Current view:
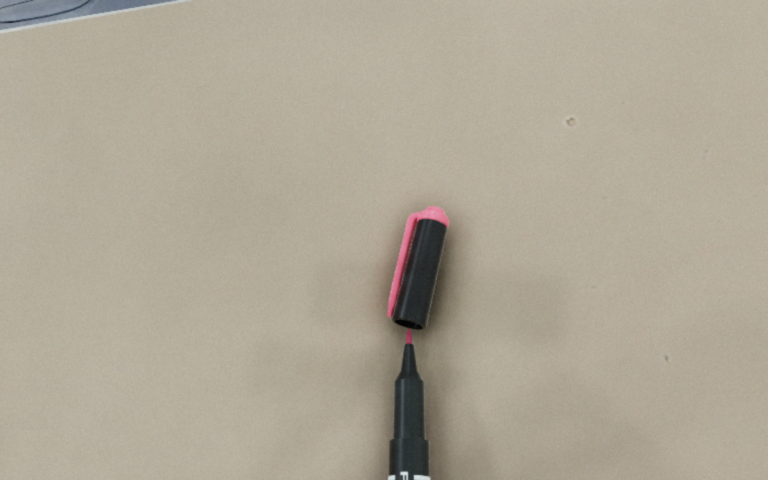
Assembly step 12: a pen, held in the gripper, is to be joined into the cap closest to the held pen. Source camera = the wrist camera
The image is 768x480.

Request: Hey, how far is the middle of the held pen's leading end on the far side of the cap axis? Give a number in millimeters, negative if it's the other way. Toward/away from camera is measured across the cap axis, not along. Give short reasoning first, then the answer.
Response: Leading end at (409,328), cap at (408,324)
Gap along the axis ≈ 1.7 mm
Pushed straight in, it lands at (410,323)
Its miss has a component of 1.6 px toward the camera
Scale that way ≈ 0.77 px/mm
Offset = 1.6 / 0.77 = 2.1 mm
Answer: -2.1

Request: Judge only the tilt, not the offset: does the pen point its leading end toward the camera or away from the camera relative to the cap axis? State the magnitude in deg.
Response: away, 10°

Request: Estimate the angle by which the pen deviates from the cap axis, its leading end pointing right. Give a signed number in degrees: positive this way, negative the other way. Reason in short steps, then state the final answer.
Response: Leading end at (409,328)
30 mm back along its center line: (409,436)
If it were straight, that would be at (384,434)
The difference has a component of 24.5 px right
At about 3.77 px/mm, that's 24.5 / 3.77 = 6.5 mm
Its back end leans asin(6.5 / 30) = 13° that way, so its leading end points left
Answer: -13

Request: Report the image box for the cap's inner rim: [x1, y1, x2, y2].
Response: [394, 319, 422, 329]

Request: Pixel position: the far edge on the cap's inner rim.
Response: (407,327)

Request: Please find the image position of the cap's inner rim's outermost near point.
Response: (409,321)

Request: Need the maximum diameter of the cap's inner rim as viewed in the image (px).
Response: 29 px

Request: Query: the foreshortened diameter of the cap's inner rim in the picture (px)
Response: 7 px

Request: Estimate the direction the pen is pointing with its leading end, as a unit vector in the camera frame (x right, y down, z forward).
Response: [0.03, -0.85, 0.52]

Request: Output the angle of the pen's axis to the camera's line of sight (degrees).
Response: 69°

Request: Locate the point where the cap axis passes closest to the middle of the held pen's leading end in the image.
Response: (407,329)

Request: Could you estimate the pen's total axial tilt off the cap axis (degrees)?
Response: 16°
